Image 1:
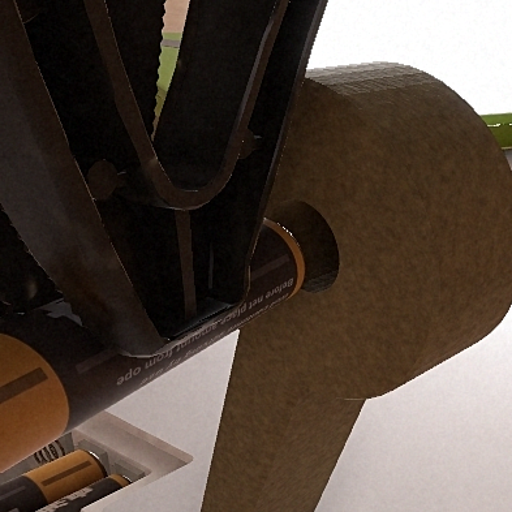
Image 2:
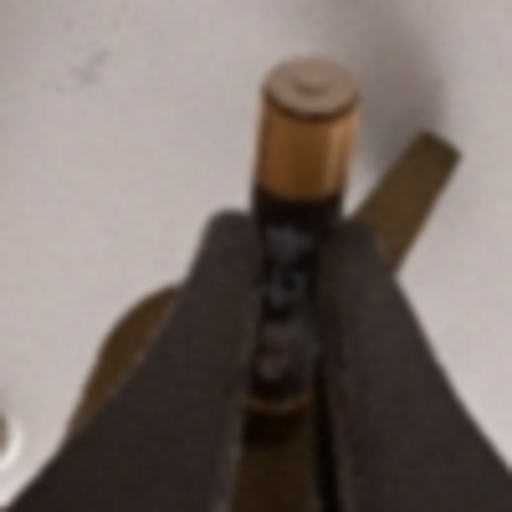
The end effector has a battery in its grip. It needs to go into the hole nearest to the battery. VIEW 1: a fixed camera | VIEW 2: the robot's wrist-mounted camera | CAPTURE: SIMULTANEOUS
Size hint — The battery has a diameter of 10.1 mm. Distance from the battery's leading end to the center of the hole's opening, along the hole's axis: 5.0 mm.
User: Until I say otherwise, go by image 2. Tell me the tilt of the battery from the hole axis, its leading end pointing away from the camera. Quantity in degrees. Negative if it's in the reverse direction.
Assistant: 5
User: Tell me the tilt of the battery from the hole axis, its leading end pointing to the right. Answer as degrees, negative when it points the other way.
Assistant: 14
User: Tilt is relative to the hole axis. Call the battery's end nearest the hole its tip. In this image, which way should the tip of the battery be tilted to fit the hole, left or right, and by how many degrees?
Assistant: Left, 14 degrees
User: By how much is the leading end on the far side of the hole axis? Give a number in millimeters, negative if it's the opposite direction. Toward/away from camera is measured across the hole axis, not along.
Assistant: -0.2
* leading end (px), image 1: [269, 257]
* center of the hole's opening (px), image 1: [303, 246]
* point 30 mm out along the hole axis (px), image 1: [37, 334]
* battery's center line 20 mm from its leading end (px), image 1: [134, 326]
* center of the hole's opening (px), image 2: [260, 406]
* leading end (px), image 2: [273, 380]
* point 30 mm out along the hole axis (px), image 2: [351, 231]
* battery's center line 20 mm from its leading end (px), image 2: [289, 255]
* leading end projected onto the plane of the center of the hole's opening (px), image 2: [259, 407]
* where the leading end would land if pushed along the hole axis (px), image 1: [303, 245]
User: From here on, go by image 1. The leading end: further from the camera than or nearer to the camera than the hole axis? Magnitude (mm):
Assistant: 0.2 mm nearer
